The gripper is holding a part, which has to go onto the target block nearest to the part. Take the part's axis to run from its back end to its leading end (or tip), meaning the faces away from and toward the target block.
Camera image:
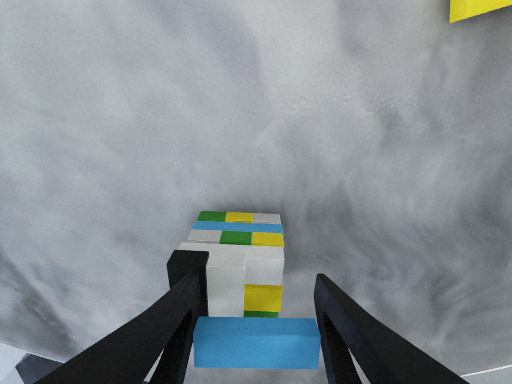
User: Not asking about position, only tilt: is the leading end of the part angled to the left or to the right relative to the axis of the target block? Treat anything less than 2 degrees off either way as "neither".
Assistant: neither

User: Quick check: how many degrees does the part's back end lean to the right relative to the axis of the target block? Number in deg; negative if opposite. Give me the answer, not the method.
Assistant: +1.0

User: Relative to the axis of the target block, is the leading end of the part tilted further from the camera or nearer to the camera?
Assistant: Further
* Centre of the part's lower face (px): (256, 332)
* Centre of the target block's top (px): (262, 300)
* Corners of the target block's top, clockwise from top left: (243, 287), (283, 289), (281, 312), (243, 311)
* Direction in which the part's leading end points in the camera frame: [0.00, -0.19, 0.98]
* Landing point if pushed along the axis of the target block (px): (257, 300)
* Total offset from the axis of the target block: 3 mm
